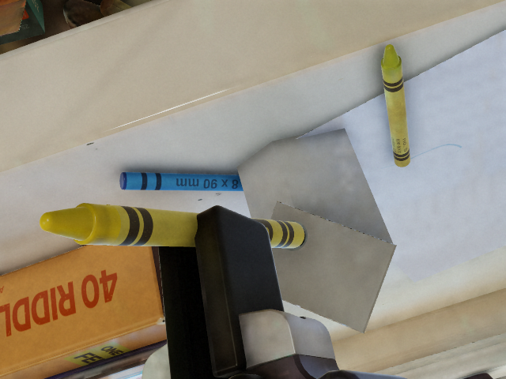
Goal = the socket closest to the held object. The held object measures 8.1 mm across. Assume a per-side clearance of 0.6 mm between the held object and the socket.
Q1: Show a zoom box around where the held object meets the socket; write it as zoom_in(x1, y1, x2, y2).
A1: zoom_in(260, 190, 360, 290)
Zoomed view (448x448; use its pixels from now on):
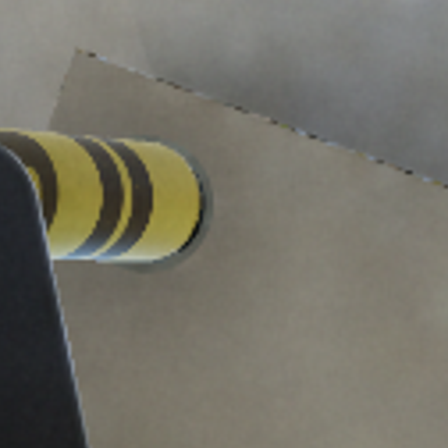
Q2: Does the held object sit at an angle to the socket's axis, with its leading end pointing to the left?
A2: No
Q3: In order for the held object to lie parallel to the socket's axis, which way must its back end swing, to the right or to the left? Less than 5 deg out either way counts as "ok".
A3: Right
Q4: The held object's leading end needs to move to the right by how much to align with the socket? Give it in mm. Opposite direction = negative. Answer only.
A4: -3.8
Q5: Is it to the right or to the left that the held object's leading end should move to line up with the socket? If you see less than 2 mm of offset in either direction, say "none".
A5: Left
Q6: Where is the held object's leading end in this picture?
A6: x=151, y=201
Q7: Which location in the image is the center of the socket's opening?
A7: x=145, y=203
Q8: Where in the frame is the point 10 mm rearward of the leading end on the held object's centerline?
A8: x=77, y=197
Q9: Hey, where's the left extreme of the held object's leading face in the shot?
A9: x=100, y=202
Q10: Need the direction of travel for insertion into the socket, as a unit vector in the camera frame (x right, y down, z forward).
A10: [0.21, 0.09, 0.97]
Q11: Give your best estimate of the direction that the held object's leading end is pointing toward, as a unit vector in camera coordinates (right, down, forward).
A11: [0.55, 0.09, 0.83]
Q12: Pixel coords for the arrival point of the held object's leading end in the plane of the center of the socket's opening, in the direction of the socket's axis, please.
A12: x=193, y=203
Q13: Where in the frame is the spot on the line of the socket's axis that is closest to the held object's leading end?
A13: x=97, y=201
